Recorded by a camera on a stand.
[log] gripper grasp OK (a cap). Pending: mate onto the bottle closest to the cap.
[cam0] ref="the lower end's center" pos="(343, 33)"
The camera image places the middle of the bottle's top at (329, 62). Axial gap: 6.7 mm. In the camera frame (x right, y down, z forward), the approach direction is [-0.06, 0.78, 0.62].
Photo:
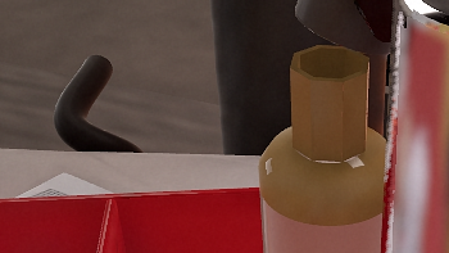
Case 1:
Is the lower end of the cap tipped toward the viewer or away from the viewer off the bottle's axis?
Toward
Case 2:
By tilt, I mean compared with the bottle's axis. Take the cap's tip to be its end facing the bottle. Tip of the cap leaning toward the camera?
Yes
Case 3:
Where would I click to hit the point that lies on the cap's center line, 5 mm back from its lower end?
(351, 11)
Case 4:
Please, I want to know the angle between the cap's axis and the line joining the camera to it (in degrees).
75
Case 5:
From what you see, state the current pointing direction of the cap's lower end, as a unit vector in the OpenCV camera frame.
[-0.38, 0.82, 0.43]
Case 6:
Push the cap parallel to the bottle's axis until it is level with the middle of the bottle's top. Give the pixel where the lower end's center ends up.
(343, 62)
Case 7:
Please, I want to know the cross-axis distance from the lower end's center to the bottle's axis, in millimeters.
2.8
